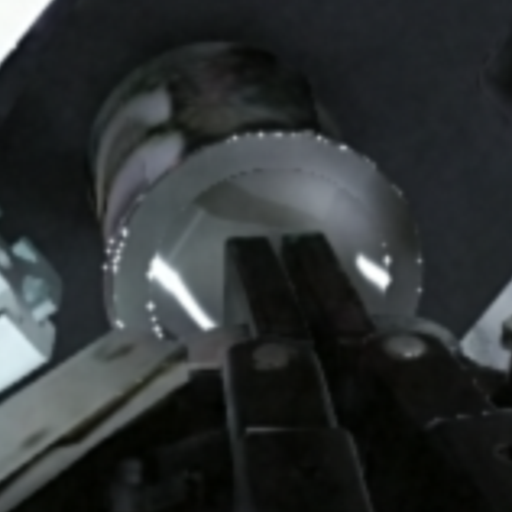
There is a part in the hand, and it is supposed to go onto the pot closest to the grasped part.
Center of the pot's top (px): (247, 285)
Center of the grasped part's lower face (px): (269, 282)
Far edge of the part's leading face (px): (301, 413)
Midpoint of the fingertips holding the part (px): (274, 289)
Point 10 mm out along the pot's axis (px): (253, 310)
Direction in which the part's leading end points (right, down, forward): [0.08, -0.34, 0.94]
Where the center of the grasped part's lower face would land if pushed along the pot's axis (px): (259, 250)

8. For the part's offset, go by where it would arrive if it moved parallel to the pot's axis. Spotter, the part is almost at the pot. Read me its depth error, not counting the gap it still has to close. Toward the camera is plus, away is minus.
+6.5 mm

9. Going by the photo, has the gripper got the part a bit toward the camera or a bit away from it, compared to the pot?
A bit toward the camera, 6.5 mm.

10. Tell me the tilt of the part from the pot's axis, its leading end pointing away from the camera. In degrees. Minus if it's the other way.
4.4
